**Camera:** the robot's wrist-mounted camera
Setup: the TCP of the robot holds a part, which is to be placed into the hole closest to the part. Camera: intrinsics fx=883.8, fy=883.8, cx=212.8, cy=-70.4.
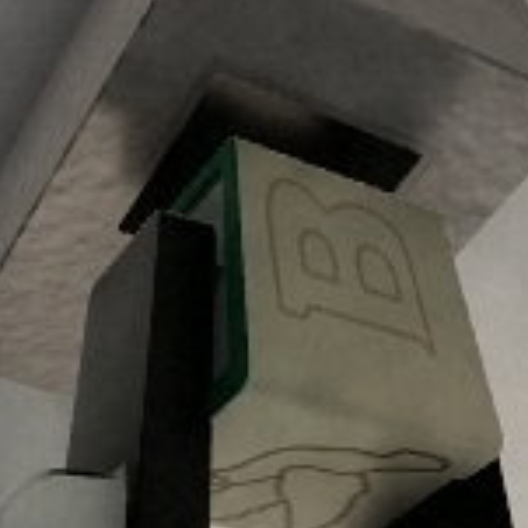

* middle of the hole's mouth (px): [267, 193]
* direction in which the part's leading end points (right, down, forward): [-0.03, -0.58, 0.81]
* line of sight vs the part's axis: 55°
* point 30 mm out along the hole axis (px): [292, 396]
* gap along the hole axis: 7.4 mm
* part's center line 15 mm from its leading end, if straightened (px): [290, 335]
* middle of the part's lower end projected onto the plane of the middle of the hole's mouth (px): [272, 193]

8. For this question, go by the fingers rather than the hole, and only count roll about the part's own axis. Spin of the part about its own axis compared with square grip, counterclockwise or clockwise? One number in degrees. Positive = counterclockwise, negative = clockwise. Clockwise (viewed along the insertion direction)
-2

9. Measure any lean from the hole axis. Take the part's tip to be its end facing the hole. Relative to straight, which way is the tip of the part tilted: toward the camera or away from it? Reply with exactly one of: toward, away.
toward

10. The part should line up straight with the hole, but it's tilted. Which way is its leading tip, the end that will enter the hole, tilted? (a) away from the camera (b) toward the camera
b
